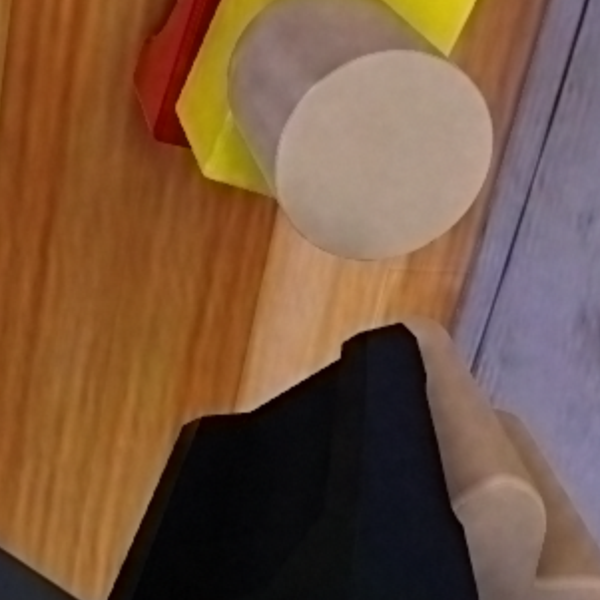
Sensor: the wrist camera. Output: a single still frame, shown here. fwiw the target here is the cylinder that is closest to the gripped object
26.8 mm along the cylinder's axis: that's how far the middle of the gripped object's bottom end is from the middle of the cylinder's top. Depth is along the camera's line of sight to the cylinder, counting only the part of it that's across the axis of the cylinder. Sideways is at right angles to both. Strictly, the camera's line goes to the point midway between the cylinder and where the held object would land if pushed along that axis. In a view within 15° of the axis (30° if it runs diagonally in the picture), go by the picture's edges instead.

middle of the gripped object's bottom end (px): (387, 451)
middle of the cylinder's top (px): (388, 160)
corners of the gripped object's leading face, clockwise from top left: (213, 459), (420, 301), (545, 443), (358, 585)
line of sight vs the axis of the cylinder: 32°
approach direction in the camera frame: [-0.32, -0.39, 0.86]
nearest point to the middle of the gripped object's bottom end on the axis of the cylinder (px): (475, 270)
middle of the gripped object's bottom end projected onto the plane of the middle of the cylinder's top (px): (319, 315)

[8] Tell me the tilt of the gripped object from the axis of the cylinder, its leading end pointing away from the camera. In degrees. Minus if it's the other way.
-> +2

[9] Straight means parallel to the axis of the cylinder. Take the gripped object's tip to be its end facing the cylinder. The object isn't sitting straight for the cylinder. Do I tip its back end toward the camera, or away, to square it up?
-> Away

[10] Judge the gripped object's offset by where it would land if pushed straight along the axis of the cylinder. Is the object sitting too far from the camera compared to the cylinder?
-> Yes

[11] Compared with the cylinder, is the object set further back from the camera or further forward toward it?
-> Further back

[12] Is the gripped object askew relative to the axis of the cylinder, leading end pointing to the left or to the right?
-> right

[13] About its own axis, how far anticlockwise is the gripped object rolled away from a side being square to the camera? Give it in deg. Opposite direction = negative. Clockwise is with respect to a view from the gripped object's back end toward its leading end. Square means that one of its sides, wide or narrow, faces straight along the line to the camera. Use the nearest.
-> +18

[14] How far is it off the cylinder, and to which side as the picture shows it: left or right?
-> 17.5 mm to the left

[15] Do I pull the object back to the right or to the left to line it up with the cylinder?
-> right
